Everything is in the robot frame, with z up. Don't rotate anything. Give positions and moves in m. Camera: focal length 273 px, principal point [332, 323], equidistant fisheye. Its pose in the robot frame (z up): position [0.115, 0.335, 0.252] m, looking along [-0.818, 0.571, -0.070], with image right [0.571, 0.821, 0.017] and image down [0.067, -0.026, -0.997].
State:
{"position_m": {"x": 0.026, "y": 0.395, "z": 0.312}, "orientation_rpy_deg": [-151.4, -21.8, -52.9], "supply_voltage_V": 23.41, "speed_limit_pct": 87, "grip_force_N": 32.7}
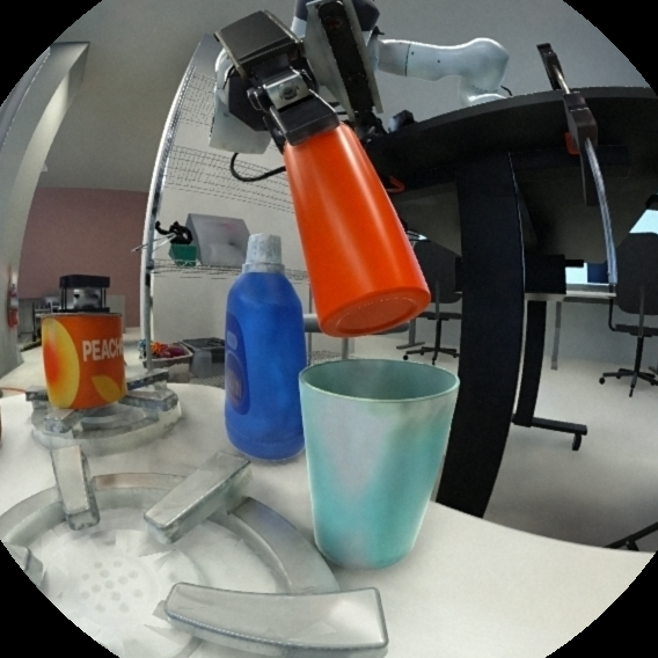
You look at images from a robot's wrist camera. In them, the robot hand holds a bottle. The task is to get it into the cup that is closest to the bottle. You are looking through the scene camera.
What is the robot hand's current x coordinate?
0.026 m
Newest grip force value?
32.7 N
